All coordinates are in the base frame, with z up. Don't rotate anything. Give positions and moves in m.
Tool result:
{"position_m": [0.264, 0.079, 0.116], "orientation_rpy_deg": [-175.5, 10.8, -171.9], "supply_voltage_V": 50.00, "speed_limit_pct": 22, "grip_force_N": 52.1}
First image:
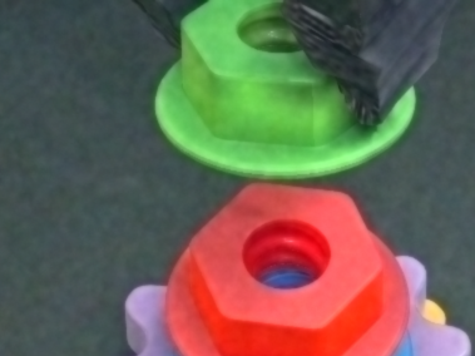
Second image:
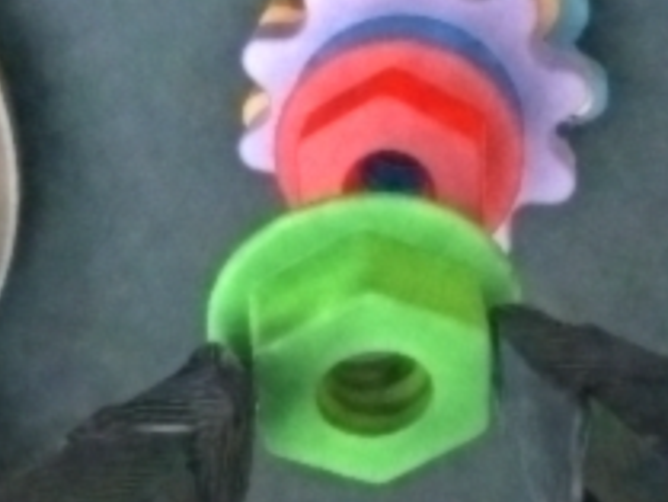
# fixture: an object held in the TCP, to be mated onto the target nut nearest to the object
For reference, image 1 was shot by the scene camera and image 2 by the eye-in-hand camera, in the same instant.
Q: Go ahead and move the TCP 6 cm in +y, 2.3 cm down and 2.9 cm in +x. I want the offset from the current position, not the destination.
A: [0.029, 0.060, -0.023]
